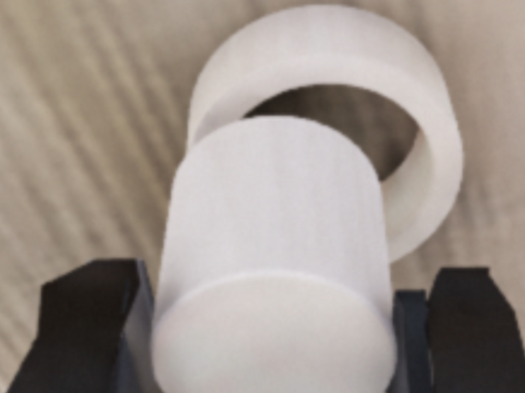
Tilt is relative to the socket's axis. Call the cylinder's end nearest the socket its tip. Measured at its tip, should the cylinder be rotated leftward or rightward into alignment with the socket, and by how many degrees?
Leftward, 2°
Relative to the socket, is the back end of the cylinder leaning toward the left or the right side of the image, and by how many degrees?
Toward the left side, 2 degrees
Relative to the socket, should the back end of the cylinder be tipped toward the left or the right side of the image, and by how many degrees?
Toward the right side, 2 degrees
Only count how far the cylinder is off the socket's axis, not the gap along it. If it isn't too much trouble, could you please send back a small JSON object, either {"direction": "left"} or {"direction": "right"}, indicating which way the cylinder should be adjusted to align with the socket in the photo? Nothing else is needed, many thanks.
{"direction": "right"}
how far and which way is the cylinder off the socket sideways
7 mm left
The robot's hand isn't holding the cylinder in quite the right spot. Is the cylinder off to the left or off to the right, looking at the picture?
It's off to the left.
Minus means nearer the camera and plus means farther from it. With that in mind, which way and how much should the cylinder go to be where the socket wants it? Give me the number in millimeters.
+3 mm
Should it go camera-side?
No.
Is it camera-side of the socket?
Yes.
